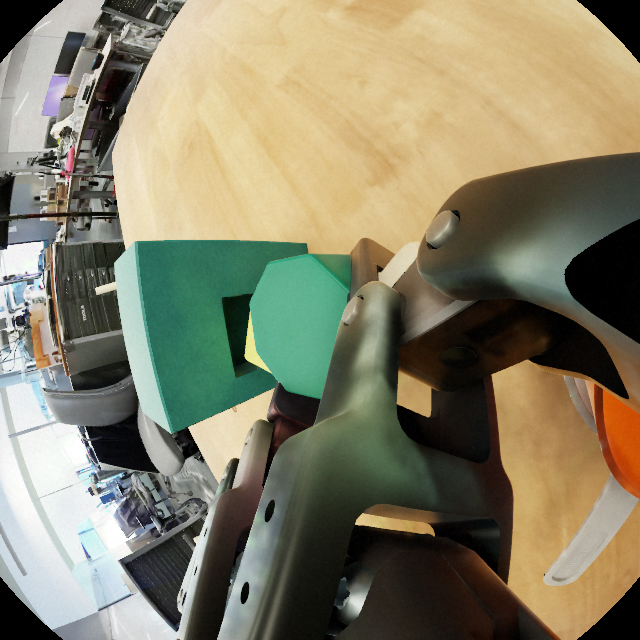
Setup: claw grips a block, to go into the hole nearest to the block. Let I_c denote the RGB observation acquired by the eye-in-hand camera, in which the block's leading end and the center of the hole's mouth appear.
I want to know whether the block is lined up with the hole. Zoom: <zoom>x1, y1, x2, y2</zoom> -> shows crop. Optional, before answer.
<zoom>60, 110, 440, 490</zoom>
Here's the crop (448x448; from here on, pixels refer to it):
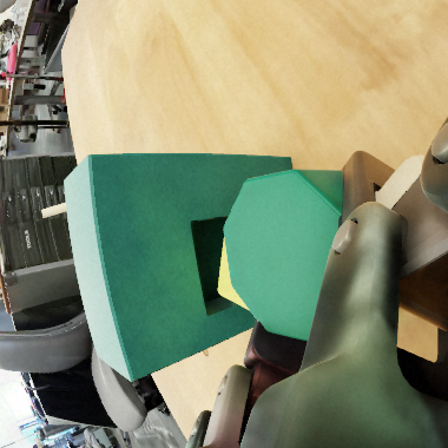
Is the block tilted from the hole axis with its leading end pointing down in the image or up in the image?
up
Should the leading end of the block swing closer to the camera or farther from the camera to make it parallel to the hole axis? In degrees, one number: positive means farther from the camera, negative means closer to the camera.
-2
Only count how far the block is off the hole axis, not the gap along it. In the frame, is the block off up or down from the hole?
up
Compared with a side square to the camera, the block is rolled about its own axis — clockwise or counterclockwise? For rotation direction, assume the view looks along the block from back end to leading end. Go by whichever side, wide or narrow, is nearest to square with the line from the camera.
counterclockwise
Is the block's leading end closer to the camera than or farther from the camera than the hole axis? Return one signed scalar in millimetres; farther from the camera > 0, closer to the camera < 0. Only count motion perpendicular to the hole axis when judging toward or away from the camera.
-20.4
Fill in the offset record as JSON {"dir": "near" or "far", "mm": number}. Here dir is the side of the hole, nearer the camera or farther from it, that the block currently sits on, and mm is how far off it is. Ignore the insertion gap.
{"dir": "near", "mm": 20.4}
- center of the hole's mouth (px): (234, 260)
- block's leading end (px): (275, 245)
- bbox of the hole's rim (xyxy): [190, 211, 271, 316]
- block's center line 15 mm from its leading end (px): (315, 244)
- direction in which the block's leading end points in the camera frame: [-0.78, 0.00, 0.63]
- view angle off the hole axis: 40 deg
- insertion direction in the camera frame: [-0.79, 0.04, 0.61]
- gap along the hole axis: 43.1 mm
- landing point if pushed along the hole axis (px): (194, 250)
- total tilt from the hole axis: 3 deg
